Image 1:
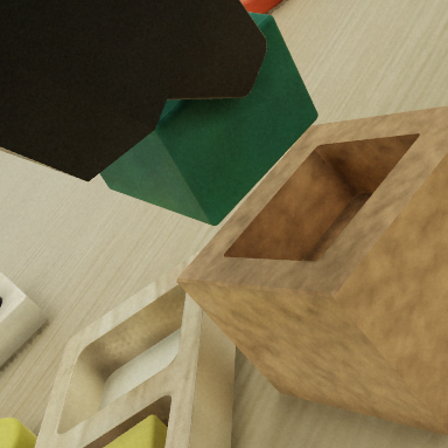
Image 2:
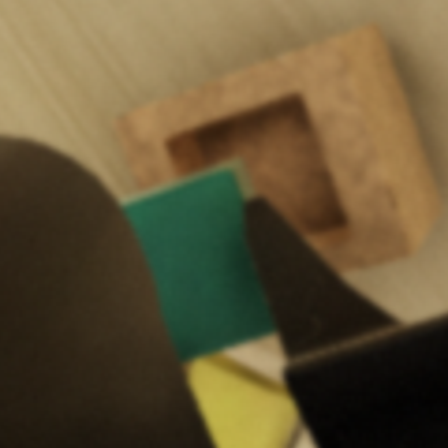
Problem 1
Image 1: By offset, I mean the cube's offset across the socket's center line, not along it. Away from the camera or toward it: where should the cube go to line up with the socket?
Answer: Toward it
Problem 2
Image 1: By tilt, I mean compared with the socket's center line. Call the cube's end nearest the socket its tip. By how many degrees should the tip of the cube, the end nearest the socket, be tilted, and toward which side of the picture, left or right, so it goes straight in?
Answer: 10° to the right
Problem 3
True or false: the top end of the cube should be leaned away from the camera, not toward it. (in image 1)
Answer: True
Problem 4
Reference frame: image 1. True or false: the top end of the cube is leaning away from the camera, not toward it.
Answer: False
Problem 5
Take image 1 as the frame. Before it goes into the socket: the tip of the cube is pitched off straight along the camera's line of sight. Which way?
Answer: Away from the lens
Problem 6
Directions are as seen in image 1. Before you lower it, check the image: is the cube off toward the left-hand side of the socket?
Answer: Yes
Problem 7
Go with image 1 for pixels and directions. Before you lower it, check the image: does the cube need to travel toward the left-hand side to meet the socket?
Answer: No
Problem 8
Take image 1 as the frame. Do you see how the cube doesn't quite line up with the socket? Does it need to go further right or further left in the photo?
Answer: It needs to go further right.
